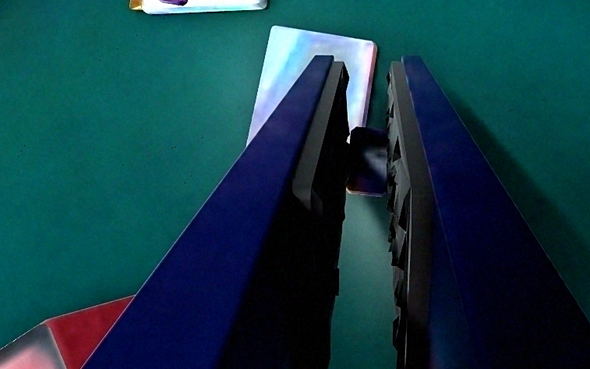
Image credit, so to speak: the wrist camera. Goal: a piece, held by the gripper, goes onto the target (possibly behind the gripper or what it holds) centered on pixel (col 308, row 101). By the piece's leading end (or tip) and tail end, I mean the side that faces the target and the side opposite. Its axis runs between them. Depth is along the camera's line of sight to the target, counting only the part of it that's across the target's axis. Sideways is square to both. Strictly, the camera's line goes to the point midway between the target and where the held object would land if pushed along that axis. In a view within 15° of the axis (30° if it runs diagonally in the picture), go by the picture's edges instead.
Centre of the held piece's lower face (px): [368, 162]
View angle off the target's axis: 22°
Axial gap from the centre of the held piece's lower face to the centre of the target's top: 15.0 mm
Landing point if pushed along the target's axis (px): [380, 167]

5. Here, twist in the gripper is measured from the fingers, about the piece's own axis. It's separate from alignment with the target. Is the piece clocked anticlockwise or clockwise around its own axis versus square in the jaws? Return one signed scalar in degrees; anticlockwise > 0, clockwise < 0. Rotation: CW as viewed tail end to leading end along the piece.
-6

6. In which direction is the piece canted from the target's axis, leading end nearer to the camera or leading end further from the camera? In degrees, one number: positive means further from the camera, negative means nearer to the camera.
8

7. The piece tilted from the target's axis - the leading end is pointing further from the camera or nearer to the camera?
Further

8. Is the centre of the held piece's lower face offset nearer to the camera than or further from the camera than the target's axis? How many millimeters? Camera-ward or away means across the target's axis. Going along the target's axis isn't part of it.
Nearer, 24.2 mm

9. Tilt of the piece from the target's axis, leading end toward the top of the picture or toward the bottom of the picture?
Down

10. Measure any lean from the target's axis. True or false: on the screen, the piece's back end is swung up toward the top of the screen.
True

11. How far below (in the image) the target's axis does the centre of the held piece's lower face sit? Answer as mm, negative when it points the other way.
5.1
